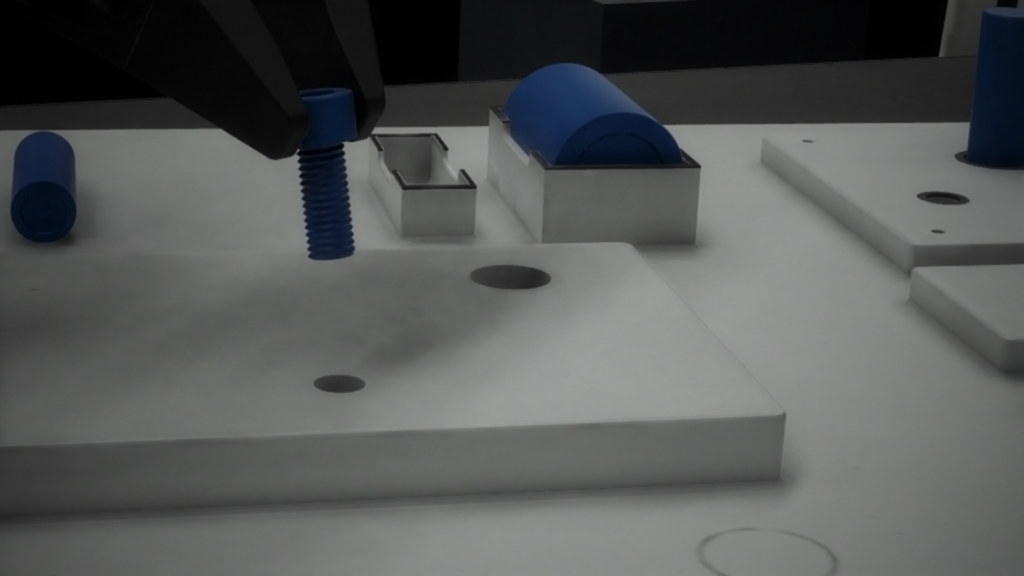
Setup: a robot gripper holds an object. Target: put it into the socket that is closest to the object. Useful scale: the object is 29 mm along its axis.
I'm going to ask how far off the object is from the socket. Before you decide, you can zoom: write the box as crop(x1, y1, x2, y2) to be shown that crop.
crop(160, 10, 590, 440)
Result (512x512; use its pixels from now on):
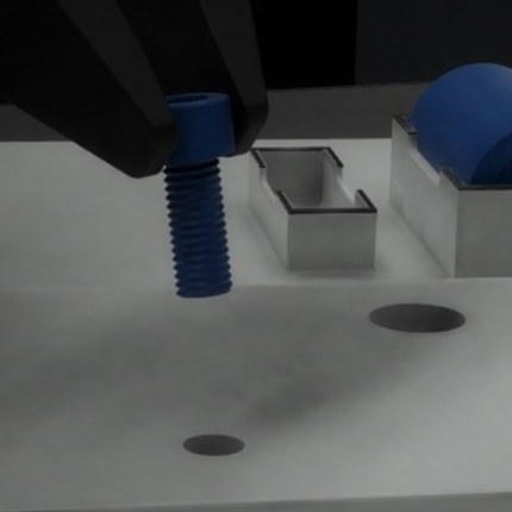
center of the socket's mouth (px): (213, 444)
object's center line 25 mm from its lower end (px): (186, 123)
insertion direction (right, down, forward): [-0.04, 0.95, 0.30]
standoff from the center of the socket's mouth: 22 mm
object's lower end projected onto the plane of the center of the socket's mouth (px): (202, 434)
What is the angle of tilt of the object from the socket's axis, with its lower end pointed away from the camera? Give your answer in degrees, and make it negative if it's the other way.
-5
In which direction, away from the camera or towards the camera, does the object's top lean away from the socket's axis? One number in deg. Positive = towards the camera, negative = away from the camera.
-5
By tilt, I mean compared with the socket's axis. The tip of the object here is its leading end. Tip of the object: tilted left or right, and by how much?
Right by 7°
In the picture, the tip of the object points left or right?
right
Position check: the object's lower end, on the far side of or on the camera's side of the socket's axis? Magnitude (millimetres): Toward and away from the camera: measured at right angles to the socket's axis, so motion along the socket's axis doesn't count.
far side, 4 mm
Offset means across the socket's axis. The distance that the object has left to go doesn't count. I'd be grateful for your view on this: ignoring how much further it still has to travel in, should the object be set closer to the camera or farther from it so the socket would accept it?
closer
